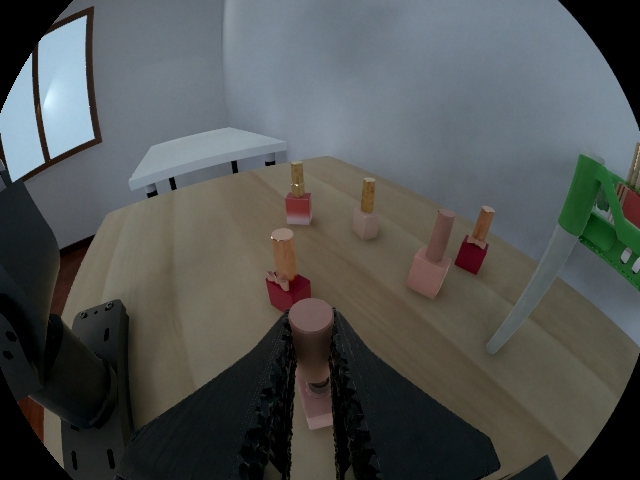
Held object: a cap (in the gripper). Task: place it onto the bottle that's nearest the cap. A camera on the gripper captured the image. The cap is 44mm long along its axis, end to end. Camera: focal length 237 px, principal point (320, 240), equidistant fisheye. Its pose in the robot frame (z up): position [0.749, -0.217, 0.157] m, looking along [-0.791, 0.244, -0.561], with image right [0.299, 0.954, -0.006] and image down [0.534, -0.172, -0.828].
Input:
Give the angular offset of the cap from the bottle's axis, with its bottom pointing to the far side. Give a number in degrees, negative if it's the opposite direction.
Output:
1
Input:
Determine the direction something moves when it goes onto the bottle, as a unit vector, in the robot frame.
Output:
[0.00, 0.00, -1.00]
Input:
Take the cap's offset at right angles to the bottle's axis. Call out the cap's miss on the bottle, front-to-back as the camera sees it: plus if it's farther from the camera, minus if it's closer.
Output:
+4 mm
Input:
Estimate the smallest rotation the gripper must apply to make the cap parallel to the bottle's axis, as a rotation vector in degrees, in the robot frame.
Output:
[0, -1, 0]
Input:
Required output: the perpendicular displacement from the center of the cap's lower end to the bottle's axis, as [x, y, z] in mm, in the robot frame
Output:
[4.6, 1.3, 0.0]
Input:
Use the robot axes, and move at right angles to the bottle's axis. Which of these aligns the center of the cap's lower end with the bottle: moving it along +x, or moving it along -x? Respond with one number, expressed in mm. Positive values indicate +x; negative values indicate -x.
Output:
5
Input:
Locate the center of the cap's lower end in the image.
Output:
(313, 367)
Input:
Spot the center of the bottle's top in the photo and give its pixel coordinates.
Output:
(319, 379)
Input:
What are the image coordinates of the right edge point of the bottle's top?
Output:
(329, 378)
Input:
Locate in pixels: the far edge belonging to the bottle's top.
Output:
(318, 370)
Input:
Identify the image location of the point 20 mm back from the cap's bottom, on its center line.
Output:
(312, 347)
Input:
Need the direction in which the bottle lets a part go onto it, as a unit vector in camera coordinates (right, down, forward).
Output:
[0.01, 0.83, 0.56]
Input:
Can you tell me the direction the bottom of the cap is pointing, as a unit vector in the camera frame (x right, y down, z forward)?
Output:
[0.00, 0.82, 0.58]
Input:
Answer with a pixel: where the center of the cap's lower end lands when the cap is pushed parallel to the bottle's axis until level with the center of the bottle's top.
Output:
(314, 371)
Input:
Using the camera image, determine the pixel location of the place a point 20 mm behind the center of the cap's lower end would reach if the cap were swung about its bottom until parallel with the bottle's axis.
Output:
(312, 347)
